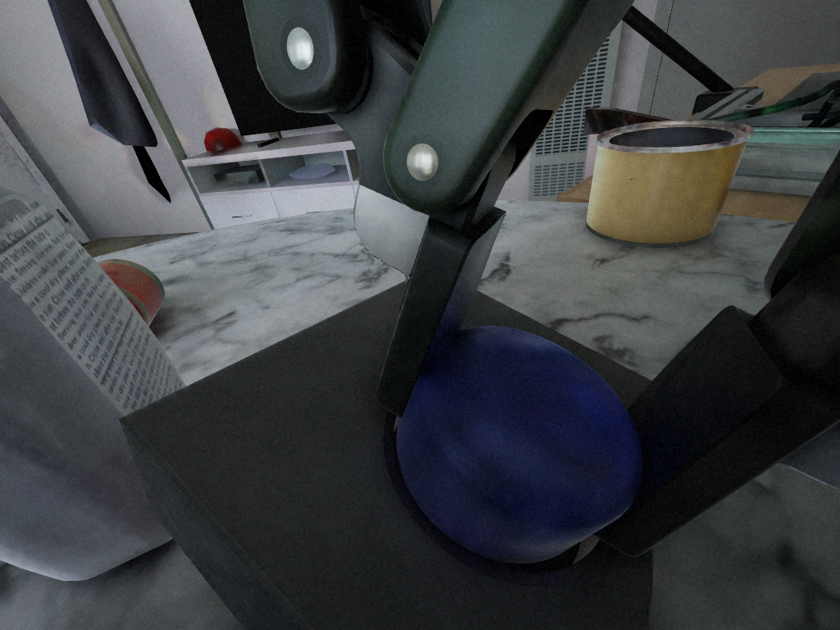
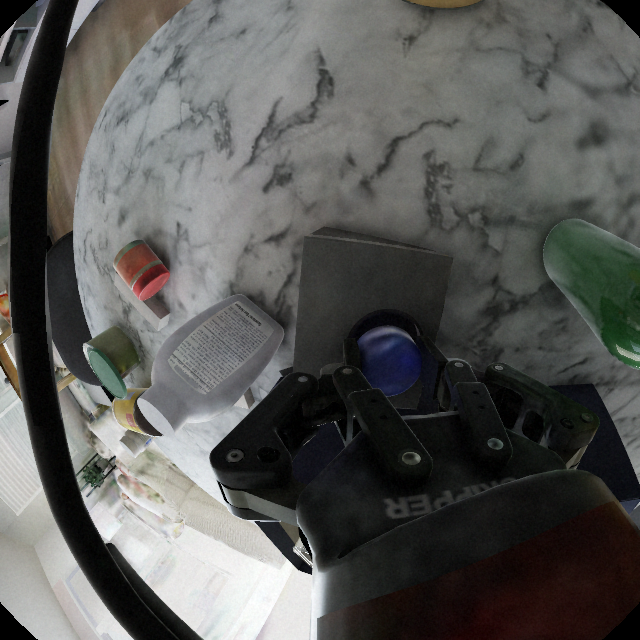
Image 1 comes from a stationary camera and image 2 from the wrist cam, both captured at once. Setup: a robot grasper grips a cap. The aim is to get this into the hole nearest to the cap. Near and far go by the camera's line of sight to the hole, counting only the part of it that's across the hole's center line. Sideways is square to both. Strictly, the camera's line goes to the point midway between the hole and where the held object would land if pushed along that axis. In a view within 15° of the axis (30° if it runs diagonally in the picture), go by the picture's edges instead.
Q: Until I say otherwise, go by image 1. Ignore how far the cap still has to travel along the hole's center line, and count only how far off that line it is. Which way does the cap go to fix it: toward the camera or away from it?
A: Away from the camera, 3.8 mm.
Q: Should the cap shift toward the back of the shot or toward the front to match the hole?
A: Toward the back
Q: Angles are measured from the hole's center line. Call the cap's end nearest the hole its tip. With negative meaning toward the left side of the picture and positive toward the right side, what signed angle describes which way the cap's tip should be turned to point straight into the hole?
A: +3°
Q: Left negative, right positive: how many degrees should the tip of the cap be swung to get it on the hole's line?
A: 3°
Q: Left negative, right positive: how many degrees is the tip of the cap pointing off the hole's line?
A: -3°
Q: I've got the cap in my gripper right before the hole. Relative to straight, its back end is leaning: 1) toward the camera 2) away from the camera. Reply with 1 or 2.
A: 1
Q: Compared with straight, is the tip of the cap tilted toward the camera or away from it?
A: The tip is tilted 3° away from the camera.
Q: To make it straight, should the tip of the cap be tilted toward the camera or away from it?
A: The tip should be tilted 3° toward the camera.
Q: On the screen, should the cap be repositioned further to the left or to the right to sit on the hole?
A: It should be repositioned further to the right.
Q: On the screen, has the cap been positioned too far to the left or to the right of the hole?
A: It has been positioned too far to the left.
